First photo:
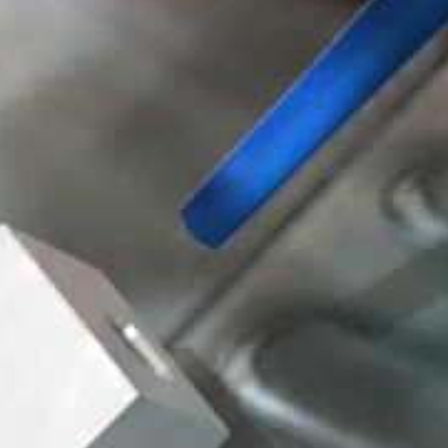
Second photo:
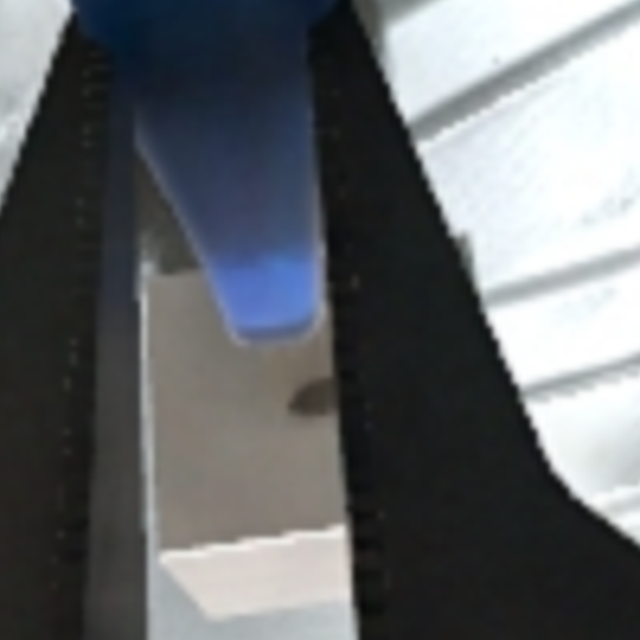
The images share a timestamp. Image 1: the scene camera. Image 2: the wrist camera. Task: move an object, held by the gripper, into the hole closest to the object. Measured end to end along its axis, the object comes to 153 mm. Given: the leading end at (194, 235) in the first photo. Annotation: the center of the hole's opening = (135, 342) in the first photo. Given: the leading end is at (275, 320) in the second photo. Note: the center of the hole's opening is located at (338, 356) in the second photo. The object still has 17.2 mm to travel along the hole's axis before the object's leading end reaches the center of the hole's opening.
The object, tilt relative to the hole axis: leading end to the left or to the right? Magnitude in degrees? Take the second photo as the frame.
Left, 1 degree
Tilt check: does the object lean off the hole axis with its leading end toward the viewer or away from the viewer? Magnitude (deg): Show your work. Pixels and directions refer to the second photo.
If it were straight, the object would be seen about 18° from end-on
It's seen about 12° from end-on
Its tail end leans 18 - 12 = 6° toward the viewer, so its leading end points away from the viewer
Answer: Away, 6 degrees
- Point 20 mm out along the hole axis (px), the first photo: (229, 247)
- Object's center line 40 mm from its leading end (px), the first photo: (377, 41)
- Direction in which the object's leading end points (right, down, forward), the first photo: [-0.68, 0.70, 0.23]
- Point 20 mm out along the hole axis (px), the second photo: (326, 296)
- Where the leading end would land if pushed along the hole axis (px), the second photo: (289, 369)
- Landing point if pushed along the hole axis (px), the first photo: (113, 316)
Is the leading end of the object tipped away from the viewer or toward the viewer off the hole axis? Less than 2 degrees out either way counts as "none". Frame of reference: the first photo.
Away
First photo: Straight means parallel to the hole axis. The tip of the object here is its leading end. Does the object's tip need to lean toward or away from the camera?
It needs to lean toward the camera.
